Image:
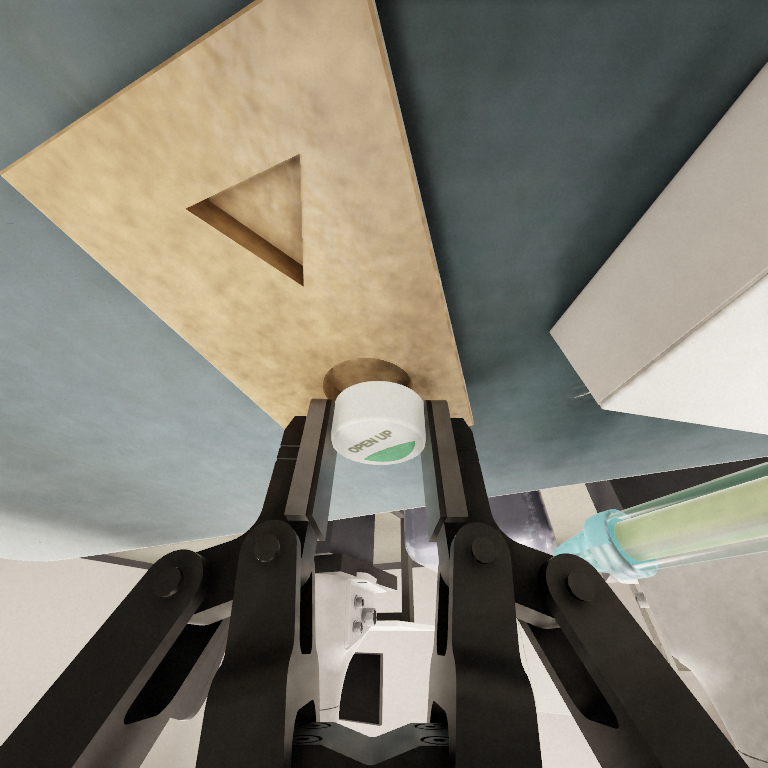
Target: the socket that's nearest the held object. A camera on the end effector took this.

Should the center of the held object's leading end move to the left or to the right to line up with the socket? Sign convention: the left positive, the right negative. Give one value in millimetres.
4

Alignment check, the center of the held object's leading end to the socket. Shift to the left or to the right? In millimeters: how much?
4 mm left

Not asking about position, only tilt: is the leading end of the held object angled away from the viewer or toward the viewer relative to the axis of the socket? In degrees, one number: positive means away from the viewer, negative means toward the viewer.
-1

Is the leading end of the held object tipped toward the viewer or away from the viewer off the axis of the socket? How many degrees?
1° toward
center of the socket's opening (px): (368, 390)
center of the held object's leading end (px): (379, 409)
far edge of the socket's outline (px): (367, 416)
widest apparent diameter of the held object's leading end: 90 px
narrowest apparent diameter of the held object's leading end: 52 px
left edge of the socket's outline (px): (322, 388)
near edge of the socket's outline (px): (369, 357)
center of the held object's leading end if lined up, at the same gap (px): (366, 409)
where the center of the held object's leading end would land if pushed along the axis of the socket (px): (380, 389)
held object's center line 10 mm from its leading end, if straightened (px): (378, 434)
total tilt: 1°
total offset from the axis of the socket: 4 mm
